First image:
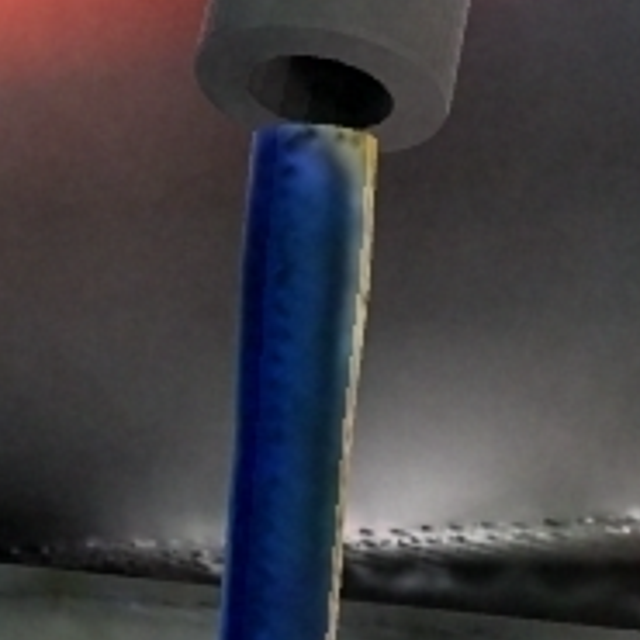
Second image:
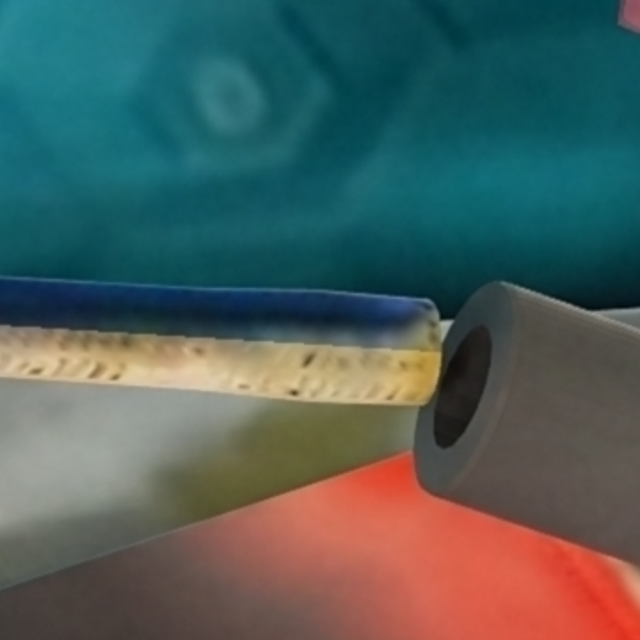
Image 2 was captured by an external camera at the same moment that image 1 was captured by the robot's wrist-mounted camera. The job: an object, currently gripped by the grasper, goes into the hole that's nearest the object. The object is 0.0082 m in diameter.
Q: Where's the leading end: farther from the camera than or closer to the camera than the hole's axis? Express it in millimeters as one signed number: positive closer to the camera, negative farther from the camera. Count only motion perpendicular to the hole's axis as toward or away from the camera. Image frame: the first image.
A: +2.0
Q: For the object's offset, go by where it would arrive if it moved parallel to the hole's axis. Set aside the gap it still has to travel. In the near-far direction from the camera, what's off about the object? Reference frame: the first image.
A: It's too near the camera.
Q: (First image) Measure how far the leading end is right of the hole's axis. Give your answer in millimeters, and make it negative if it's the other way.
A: +0.3
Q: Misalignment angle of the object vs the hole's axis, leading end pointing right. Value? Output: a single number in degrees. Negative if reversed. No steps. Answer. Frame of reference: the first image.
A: -7
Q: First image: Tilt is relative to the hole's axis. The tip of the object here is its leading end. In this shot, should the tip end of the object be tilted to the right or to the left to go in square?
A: It should be tilted to the right.
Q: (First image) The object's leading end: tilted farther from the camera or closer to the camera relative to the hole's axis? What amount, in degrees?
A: 13° closer
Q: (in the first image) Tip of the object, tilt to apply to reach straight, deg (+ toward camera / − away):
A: -13°
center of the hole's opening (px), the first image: (319, 94)
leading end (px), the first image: (314, 138)
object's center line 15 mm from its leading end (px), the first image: (296, 372)
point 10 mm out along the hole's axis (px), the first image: (290, 233)
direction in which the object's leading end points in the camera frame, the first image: [0.08, -1.00, 0.04]
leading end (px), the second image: (425, 352)
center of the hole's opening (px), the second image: (462, 387)
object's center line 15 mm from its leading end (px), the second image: (234, 340)
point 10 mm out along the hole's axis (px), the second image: (343, 345)
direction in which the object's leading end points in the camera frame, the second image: [0.97, 0.06, 0.25]
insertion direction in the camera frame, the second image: [0.91, 0.32, 0.27]
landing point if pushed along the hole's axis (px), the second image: (474, 369)
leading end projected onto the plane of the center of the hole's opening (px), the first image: (326, 81)
